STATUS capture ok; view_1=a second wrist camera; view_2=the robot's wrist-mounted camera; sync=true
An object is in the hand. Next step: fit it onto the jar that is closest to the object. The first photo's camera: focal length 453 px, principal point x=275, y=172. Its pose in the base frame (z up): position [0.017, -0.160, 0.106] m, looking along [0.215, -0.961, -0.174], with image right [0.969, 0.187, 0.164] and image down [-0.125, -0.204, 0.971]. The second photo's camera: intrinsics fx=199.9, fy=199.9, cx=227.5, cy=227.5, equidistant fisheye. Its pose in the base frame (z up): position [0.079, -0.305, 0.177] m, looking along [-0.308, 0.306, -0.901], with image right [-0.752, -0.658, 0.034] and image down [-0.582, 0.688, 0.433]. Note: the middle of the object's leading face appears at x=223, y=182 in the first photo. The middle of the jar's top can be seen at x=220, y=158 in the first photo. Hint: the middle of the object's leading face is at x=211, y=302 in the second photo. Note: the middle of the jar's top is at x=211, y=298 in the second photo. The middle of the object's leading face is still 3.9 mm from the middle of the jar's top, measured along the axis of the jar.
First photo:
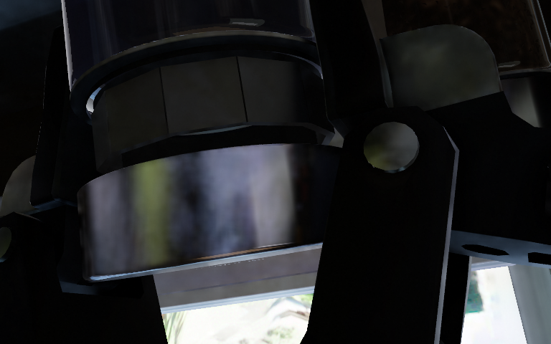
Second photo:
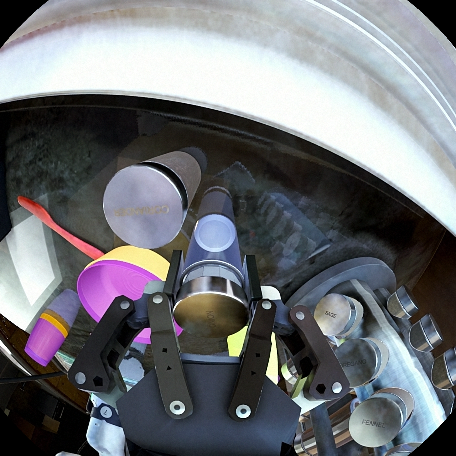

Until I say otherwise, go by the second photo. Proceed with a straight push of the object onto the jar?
Yes. It's lined up and straight, so guide it straight on.
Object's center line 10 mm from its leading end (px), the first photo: x=231, y=244
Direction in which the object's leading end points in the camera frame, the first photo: [-0.15, -0.97, 0.19]
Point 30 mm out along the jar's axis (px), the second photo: x=210, y=338
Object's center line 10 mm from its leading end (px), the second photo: x=211, y=315
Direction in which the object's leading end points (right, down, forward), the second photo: [-0.03, -0.45, 0.89]
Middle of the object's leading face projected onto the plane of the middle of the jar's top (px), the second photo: x=211, y=298
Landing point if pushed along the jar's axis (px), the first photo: x=219, y=159
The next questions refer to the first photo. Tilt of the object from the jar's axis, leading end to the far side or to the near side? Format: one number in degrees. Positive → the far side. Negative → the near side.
1
